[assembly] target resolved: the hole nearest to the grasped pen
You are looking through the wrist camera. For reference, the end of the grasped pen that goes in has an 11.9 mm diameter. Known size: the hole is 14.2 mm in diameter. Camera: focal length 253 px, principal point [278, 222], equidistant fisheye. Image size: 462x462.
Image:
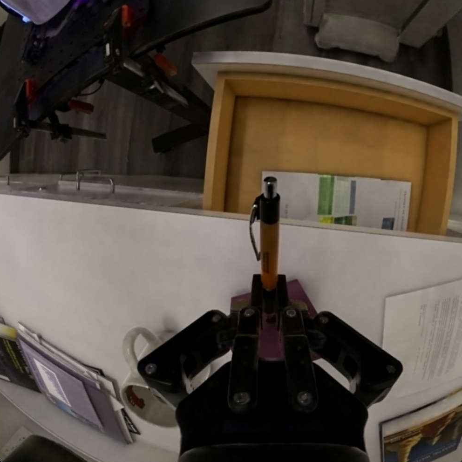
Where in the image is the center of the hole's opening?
[273, 318]

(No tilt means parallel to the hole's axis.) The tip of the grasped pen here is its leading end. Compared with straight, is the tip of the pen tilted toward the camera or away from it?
The tip is tilted 34° away from the camera.

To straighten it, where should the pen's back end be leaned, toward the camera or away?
It should be leaned away from the camera.

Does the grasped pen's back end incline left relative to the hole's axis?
no

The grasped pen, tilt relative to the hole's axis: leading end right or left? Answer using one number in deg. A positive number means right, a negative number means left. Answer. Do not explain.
-8

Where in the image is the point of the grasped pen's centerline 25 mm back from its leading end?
[269, 303]

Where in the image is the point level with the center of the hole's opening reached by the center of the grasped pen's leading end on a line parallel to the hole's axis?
[270, 321]

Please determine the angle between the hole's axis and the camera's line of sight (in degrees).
59

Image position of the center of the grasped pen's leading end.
[269, 317]

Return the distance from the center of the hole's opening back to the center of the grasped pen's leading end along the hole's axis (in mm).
4

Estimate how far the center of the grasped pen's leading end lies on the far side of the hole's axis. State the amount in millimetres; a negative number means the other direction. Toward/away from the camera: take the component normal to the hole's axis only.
-2

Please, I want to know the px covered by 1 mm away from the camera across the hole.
0.6

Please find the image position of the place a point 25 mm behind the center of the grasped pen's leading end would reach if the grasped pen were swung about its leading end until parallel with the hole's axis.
[261, 293]

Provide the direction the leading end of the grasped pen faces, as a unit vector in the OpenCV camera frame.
[-0.03, 0.75, 0.66]

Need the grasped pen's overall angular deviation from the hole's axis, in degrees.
35
